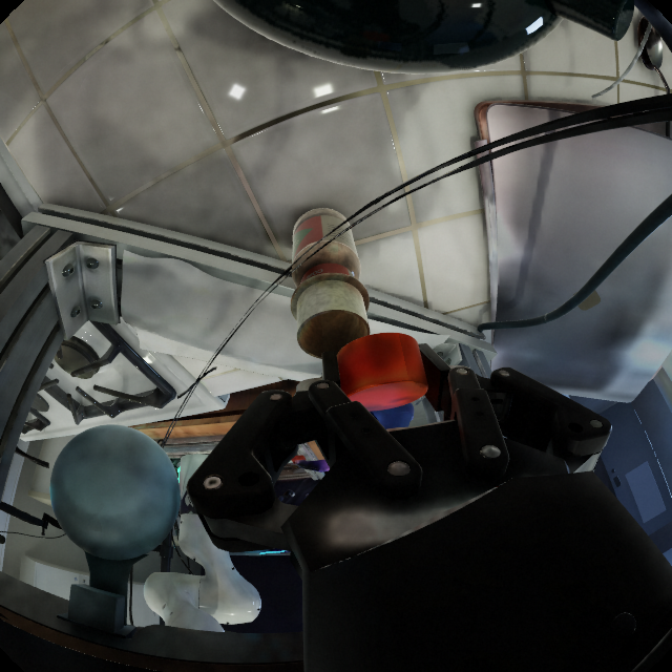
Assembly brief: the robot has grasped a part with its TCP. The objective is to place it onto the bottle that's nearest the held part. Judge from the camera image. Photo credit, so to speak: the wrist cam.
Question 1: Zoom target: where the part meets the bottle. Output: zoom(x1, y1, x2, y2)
zoom(260, 220, 540, 500)
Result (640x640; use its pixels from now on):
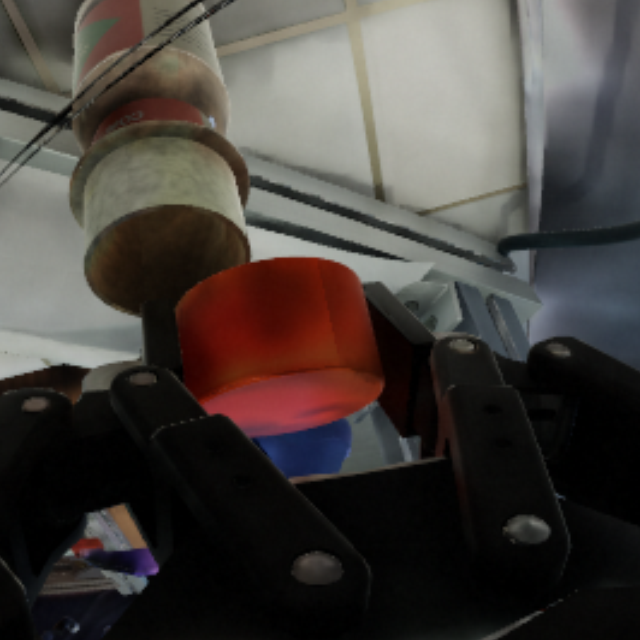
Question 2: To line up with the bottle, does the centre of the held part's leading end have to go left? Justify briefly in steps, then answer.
Leading end at [268, 304], bottle at [168, 266]
Gap along the axis ≈ 8.7 mm
Pushed straight on, it lands at [262, 275]
Its miss has a component of 91.1 px right
Scale that way ≈ 4.39 px/mm
Offset = 91.1 / 4.39 = 20.8 mm
=> yes
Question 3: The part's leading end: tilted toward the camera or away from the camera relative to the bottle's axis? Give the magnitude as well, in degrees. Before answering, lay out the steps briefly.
Leading end at [268, 304]
20 mm back along its center line: [283, 387]
If it were straight, that would be at [284, 378]
The difference has a component of 10.9 px away from the camera
At about 2.5 px/mm, that's 10.9 / 2.5 = 4.4 mm
Its back end leans asin(4.4 / 20) = 13° that way, so its leading end points toward the camera
=> toward, 13 deg
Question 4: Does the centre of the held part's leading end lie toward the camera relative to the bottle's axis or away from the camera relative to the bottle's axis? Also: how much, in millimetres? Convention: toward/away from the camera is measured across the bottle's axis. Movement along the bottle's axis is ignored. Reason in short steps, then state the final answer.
Leading end at [268, 304], bottle at [168, 266]
Gap along the axis ≈ 8.7 mm
Pushed straight on, it lands at [262, 275]
Its miss has a component of 25.2 px away from the camera
Scale that way ≈ 2.9 px/mm
Offset = 25.2 / 2.9 = 8.7 mm
=> away, 8.7 mm
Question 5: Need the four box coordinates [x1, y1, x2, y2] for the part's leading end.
[174, 255, 361, 343]
